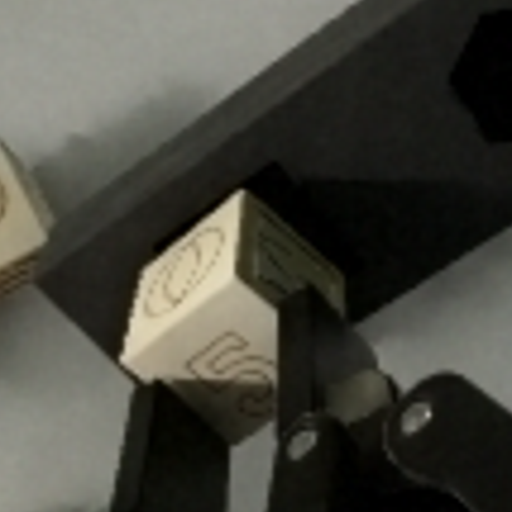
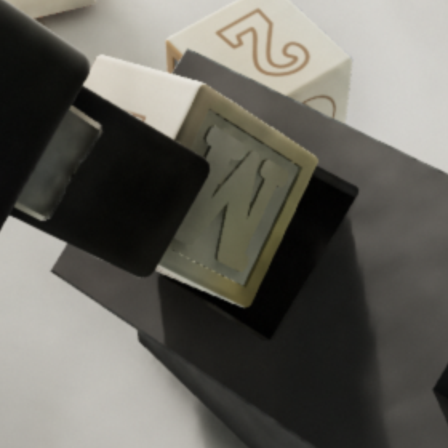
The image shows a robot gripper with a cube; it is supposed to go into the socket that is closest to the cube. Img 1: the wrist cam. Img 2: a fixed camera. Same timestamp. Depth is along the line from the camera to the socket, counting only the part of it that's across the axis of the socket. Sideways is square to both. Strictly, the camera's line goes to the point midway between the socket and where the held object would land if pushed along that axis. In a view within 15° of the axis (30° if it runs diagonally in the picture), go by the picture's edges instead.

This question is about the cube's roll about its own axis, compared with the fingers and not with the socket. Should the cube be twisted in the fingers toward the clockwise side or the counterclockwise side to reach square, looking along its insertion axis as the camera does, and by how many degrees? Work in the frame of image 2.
the clockwise side, 7 degrees

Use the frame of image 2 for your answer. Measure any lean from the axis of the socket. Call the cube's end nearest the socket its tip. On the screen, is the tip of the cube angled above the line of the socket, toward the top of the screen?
Yes

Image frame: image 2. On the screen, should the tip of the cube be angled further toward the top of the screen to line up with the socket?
No

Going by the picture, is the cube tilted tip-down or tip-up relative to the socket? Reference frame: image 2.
tip-up

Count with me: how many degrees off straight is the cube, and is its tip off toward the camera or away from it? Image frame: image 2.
5 degrees, toward the camera.

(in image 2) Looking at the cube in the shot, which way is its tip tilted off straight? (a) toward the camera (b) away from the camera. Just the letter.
a

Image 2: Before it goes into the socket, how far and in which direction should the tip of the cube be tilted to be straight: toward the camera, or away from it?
5° away from the camera

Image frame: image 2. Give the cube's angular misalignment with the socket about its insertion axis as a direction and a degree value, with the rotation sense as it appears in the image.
anticlockwise 6 deg

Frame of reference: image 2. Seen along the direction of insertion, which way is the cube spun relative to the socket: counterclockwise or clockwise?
It's spun counterclockwise.

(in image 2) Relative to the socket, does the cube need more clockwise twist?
Yes.

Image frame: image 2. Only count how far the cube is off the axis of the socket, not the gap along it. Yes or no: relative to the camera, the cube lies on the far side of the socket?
Yes

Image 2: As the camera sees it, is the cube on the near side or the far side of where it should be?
the far side
